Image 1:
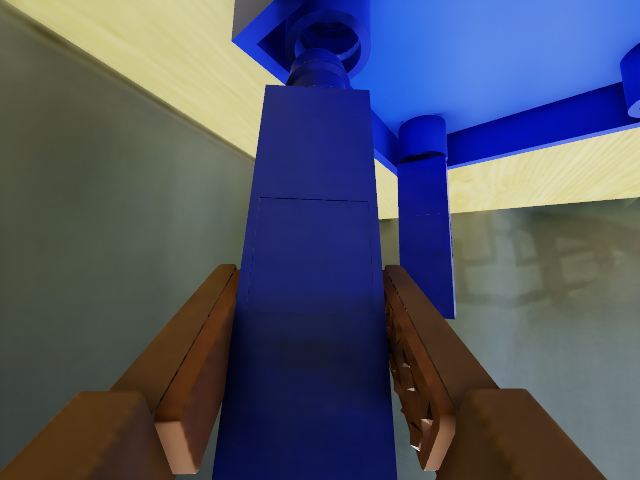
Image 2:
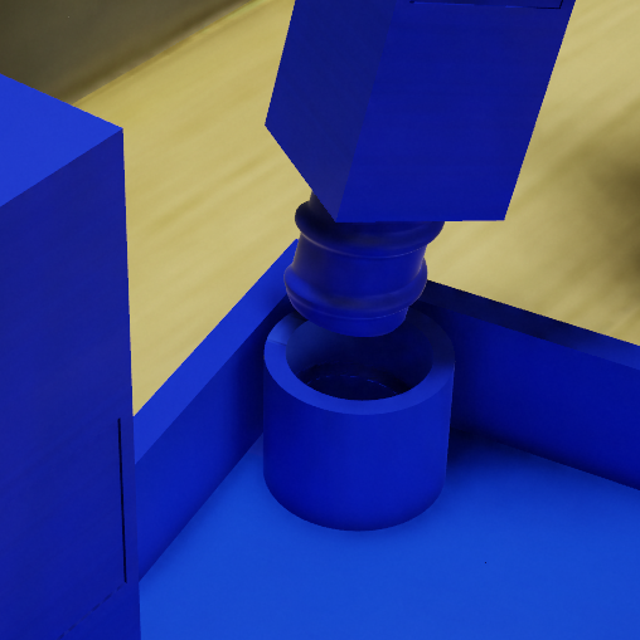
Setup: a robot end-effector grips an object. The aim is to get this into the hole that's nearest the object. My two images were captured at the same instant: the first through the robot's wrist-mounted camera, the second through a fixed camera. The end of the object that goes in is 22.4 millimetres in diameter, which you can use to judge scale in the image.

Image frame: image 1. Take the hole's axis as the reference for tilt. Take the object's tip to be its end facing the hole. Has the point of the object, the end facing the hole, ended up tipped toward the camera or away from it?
Away from it

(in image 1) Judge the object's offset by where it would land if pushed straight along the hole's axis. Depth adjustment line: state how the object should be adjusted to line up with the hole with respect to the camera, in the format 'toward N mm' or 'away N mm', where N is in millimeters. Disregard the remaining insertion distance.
toward 1.4 mm

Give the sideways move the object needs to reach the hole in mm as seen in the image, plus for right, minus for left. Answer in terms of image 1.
+3.6 mm

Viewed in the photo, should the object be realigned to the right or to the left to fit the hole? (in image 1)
Right
